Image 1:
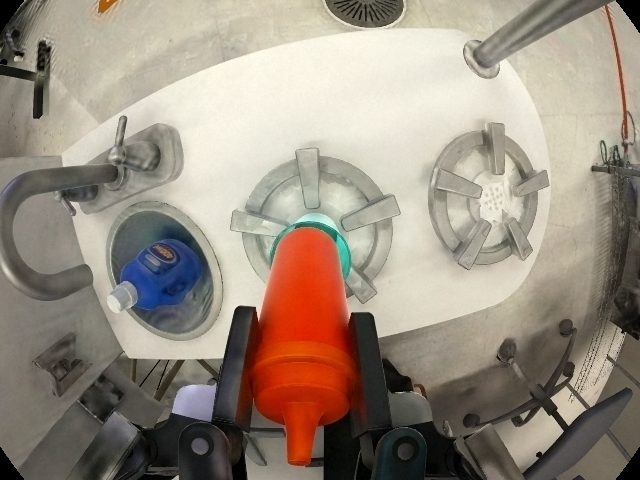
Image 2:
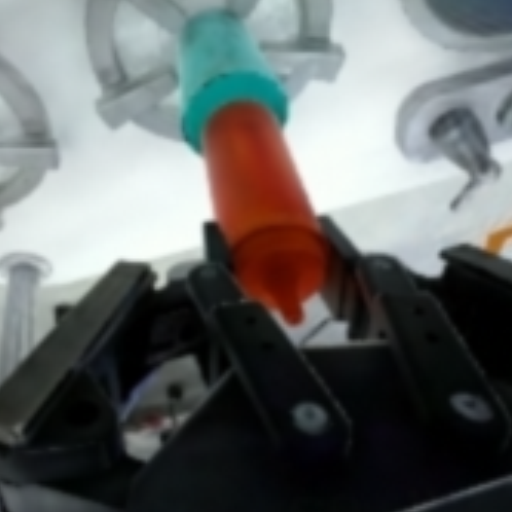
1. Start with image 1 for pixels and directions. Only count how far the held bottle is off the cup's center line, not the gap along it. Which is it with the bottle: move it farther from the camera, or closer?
Move it farther from the camera, 5.1 mm.
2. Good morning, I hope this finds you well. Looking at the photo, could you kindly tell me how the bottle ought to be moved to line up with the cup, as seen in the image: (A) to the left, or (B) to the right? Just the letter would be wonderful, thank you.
B
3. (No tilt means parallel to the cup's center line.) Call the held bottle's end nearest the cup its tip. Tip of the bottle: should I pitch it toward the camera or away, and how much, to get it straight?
Away, 11.1°
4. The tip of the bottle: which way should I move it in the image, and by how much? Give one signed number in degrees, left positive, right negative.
-5.1°
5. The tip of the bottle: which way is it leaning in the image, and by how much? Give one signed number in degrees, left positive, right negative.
5.1°
